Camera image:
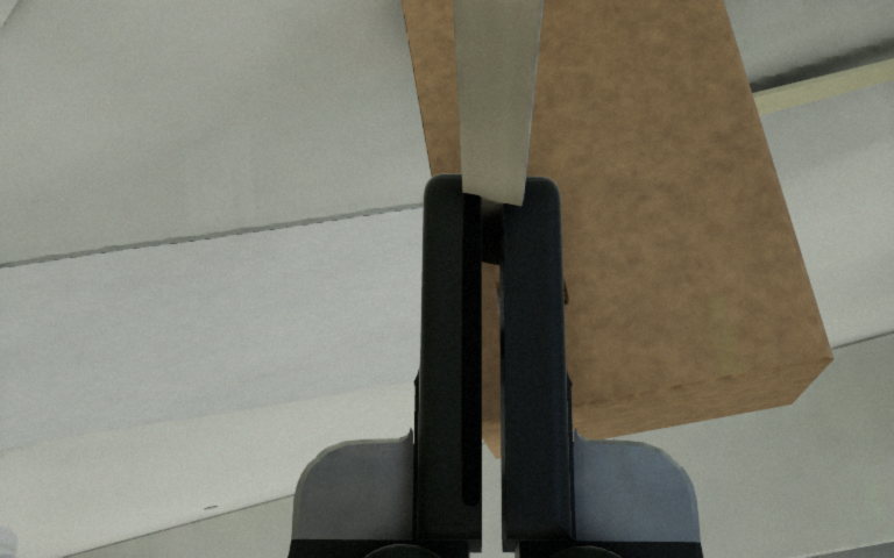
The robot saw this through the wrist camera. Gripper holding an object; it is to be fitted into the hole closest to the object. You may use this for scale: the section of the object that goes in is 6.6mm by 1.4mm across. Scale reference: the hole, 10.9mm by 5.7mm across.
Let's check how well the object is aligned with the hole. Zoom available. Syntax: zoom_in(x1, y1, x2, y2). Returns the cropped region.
zoom_in(340, 110, 640, 410)
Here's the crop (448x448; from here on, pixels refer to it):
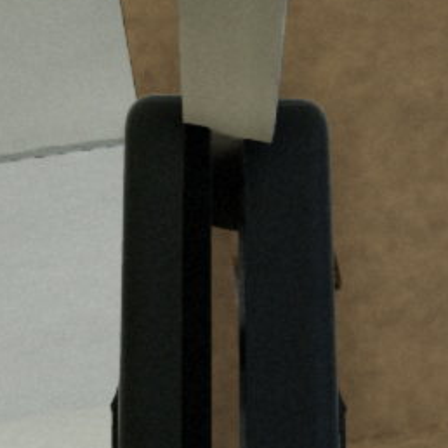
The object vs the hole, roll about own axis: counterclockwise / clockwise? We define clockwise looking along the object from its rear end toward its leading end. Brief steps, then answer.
Across its leading end, its midline runs from (195, 216) to (258, 229)
Matched to the hole, that would run from (194, 228) to (258, 217)
So it's rolled about 22° clockwise
Answer: clockwise
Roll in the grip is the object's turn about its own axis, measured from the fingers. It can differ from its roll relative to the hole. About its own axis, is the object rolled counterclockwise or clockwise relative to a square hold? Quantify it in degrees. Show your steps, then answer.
Across its leading end, its midline runs from (195, 216) to (258, 229)
Square in the fingers, that would run from (194, 222) to (258, 222)
So it's rolled about 12° clockwise
Answer: 12° clockwise
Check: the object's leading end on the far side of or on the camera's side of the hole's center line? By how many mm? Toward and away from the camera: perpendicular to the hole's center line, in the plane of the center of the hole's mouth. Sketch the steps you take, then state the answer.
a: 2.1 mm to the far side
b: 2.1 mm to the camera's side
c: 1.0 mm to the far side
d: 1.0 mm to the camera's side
Leading end at (226, 222), hole at (284, 272)
Gap along the axis ≈ 23.6 mm
Pushed straight in, it lands at (250, 301)
Its miss has a component of 19.4 px towards the camera
Scale that way ≈ 9.34 px/mm
Offset = 19.4 / 9.34 = 2.1 mm
Answer: b
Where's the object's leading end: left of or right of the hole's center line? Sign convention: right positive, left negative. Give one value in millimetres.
-4.1
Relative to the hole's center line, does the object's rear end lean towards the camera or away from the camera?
towards
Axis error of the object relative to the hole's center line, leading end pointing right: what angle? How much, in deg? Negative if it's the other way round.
-6
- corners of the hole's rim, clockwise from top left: (227, 257), (331, 236), (343, 288), (236, 309)
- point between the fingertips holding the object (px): (225, 167)
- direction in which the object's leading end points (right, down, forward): [0.03, 0.32, 0.95]
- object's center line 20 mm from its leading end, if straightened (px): (198, 130)
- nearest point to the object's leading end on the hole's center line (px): (266, 189)
